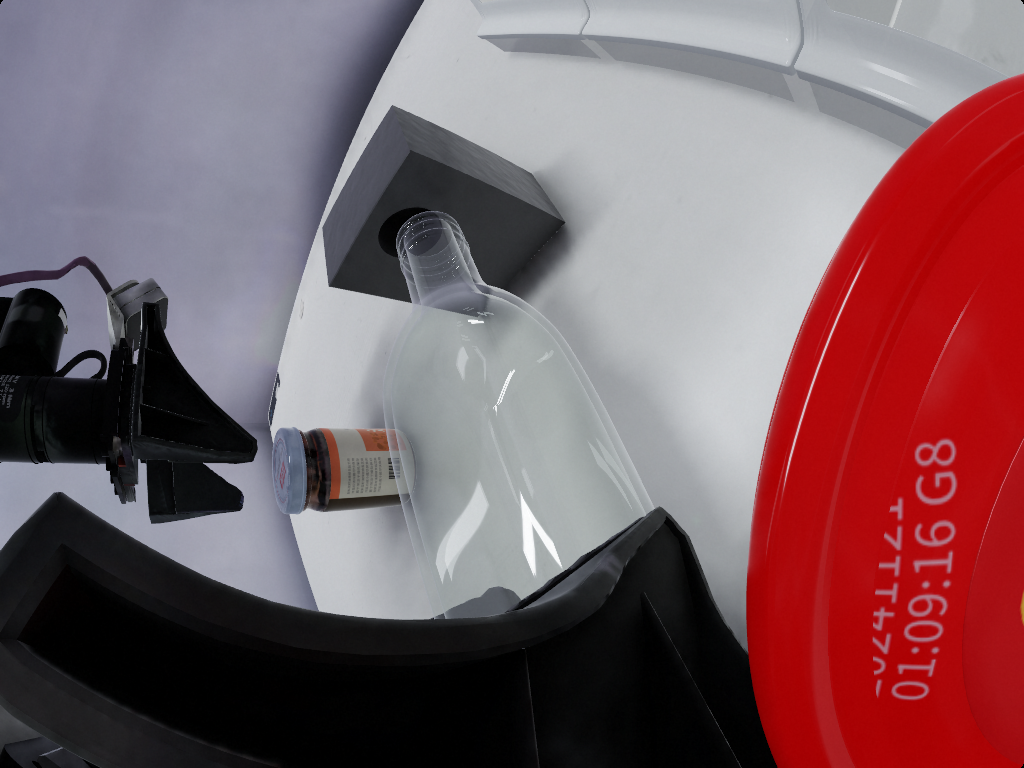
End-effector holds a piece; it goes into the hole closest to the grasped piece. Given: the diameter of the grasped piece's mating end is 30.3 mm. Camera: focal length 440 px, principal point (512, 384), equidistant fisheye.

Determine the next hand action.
Swing the piece's back end 5° away from the camera, pivoting on its leading end. Shift the piece 7 mm left and 4 mm away from the camera. Then push it straight in.

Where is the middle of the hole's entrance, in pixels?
(410, 233)

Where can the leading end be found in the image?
(427, 236)

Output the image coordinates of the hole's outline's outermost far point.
(418, 255)

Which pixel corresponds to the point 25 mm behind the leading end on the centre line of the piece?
(439, 271)

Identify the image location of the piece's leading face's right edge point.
(458, 226)

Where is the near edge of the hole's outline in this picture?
(402, 209)

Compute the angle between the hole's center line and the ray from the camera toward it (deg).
41

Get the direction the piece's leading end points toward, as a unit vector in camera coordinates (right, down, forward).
[-0.33, -0.80, 0.51]

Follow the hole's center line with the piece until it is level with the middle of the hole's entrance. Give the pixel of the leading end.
(422, 223)

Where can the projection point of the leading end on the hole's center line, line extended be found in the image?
(415, 247)

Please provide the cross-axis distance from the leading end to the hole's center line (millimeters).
8
